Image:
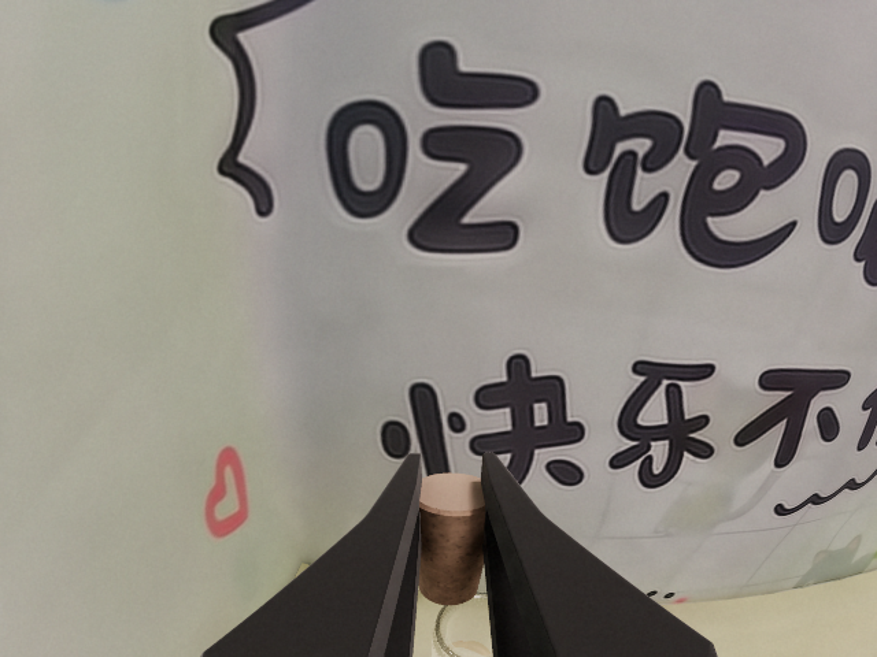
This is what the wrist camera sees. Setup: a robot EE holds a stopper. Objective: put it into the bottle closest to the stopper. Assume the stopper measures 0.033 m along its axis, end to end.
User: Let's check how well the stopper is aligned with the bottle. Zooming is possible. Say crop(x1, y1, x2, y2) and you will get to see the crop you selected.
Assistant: crop(340, 397, 600, 657)
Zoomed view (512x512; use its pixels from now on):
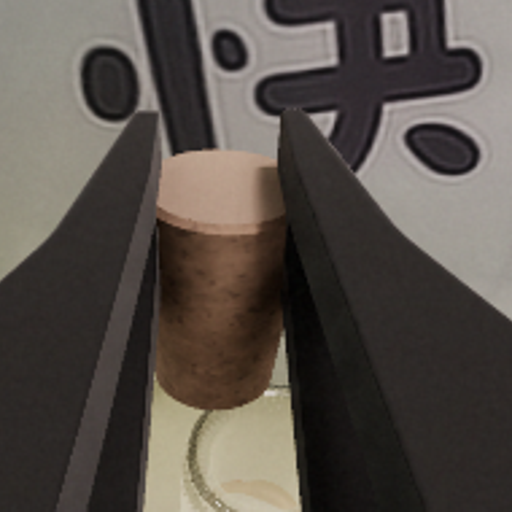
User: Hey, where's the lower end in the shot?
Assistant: (213, 377)
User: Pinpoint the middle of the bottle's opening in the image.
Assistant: (274, 451)
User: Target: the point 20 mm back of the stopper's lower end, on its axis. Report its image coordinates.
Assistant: (219, 269)
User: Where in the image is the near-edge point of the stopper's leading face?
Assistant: (201, 413)
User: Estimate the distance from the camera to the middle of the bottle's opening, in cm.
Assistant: 14.7 cm
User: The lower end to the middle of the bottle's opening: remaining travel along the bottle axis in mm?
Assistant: 18.8 mm
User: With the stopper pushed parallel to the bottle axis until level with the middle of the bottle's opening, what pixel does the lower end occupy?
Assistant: (207, 425)
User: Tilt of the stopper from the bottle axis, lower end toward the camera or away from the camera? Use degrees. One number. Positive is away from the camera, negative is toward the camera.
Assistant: -22
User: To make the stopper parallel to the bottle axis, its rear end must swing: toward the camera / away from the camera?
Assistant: Toward
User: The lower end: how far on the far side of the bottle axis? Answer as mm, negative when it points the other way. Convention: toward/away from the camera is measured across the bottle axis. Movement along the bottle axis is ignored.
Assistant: 2.6
